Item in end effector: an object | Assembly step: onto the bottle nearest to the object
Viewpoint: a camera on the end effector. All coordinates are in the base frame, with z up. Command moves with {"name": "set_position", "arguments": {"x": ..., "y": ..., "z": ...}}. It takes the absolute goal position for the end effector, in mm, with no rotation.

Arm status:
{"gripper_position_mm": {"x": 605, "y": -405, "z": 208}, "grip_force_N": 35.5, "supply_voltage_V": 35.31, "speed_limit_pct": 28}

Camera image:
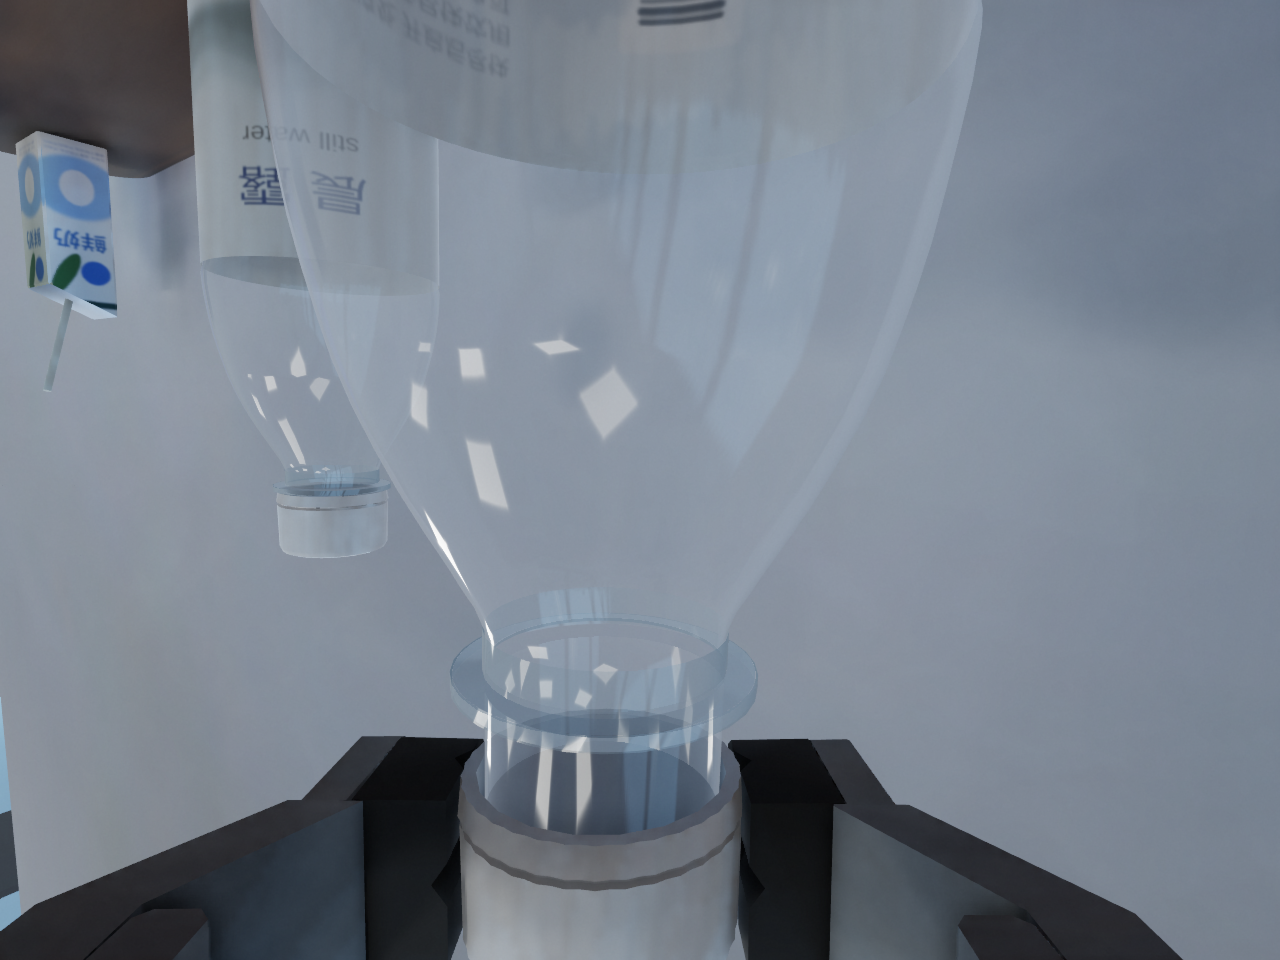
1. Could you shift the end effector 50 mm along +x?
{"name": "set_position", "arguments": {"x": 655, "y": -405, "z": 208}}
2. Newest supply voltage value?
35.31 V
